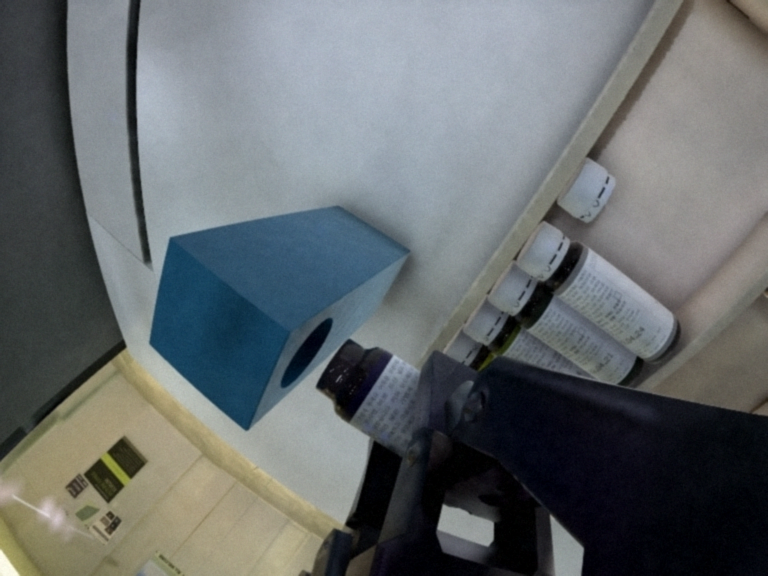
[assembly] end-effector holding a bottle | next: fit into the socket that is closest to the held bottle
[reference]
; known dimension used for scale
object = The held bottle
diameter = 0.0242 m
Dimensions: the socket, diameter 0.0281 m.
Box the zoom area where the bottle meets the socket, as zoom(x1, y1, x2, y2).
zoom(220, 200, 480, 460)
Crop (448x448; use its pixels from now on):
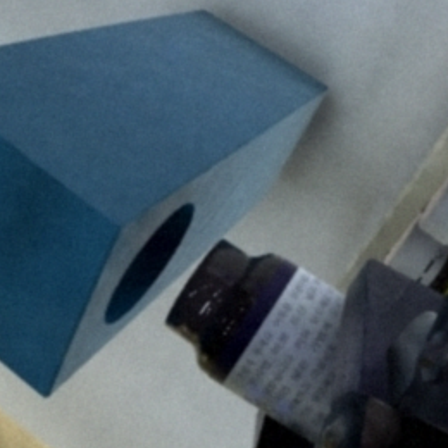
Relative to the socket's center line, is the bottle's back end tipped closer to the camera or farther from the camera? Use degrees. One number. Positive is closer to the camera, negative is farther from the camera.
-1
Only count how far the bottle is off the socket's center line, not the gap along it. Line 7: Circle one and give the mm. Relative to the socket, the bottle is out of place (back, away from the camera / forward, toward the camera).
Forward, toward the camera, 10.0 mm
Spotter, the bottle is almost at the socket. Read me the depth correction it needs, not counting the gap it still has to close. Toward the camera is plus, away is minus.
-10.0 mm
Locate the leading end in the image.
(194, 282)
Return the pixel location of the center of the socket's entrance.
(150, 264)
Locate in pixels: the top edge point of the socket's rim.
(193, 204)
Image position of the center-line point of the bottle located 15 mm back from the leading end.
(268, 331)
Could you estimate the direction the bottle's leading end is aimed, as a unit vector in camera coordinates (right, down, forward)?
[-0.84, -0.53, 0.11]
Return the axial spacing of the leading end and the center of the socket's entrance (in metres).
0.0102
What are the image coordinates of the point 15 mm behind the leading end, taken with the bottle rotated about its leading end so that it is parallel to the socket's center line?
(267, 332)
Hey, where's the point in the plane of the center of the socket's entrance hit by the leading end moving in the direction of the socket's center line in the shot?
(147, 248)
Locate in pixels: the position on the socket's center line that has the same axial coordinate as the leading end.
(194, 295)
